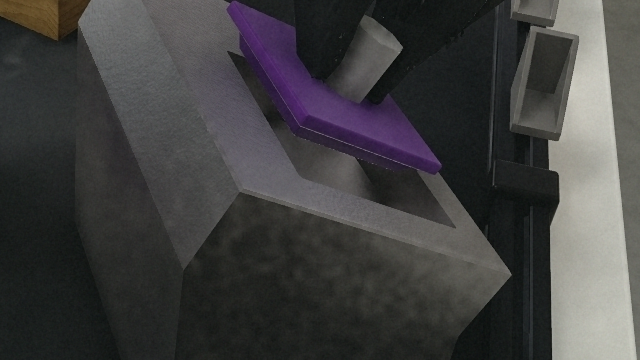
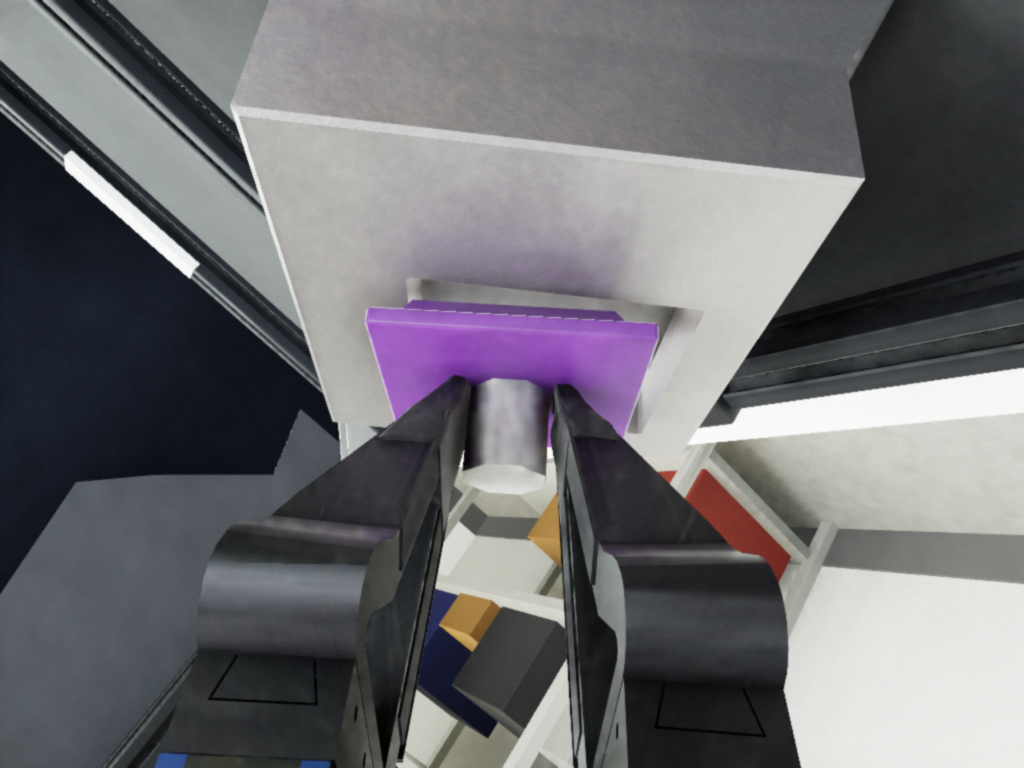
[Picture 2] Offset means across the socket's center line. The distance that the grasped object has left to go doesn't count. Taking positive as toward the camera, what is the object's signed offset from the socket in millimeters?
+7.8 mm
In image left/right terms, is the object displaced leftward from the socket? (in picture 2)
Yes
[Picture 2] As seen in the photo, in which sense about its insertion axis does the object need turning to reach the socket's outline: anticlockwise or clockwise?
clockwise
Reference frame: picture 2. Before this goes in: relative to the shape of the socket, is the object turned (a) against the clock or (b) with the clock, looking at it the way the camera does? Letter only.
a
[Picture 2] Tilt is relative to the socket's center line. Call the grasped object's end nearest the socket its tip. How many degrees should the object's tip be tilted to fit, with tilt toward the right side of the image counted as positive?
2°
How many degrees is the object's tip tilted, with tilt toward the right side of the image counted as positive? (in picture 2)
-2°
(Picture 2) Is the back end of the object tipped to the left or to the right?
right
